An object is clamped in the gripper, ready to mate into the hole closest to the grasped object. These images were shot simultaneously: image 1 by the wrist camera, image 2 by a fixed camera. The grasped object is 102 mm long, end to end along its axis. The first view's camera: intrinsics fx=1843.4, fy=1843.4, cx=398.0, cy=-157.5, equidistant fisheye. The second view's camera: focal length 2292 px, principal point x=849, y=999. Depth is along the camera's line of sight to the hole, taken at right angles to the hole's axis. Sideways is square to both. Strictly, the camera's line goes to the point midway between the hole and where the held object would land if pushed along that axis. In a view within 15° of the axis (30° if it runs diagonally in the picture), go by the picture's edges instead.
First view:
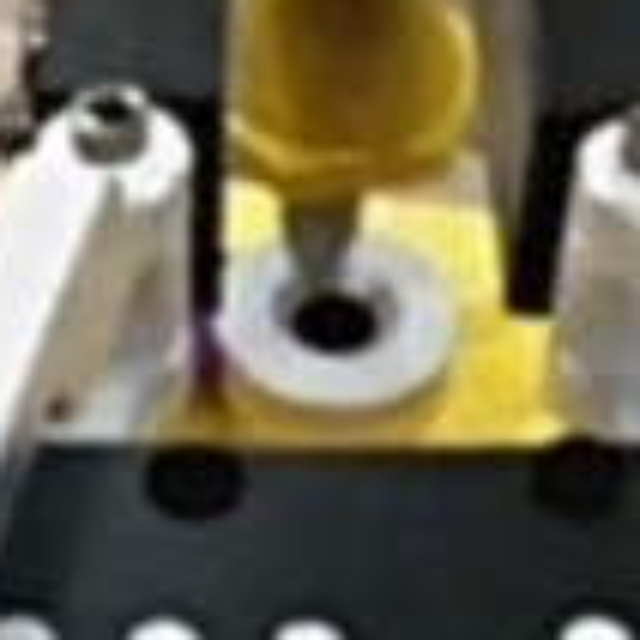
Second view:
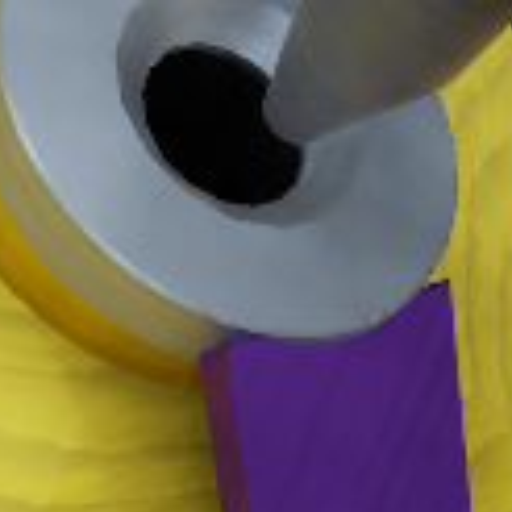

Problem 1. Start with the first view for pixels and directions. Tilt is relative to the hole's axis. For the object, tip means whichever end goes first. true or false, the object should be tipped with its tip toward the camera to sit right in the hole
true

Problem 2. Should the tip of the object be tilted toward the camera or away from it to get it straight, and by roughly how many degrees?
Toward the camera, 4°

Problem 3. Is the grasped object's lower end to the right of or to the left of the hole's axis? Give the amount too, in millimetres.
Left, 2.9 mm

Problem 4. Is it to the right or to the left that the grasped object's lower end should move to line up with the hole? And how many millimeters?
Right, 2.9 mm
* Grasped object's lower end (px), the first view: x=314, y=285
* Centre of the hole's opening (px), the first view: x=336, y=309
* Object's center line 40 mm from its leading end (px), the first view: x=335, y=44
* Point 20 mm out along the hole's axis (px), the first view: x=347, y=192
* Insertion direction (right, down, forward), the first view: [-0.08, 0.83, 0.55]
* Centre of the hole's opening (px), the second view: x=242, y=104
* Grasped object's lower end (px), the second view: x=290, y=117
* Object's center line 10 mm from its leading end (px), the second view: x=372, y=29
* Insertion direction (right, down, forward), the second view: [-0.61, 0.20, 0.77]
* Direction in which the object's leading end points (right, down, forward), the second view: [-0.65, 0.23, 0.72]
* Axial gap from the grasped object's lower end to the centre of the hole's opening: 3.8 mm
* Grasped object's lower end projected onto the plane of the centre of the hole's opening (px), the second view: x=264, y=148
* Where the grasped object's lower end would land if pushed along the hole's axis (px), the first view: x=312, y=306
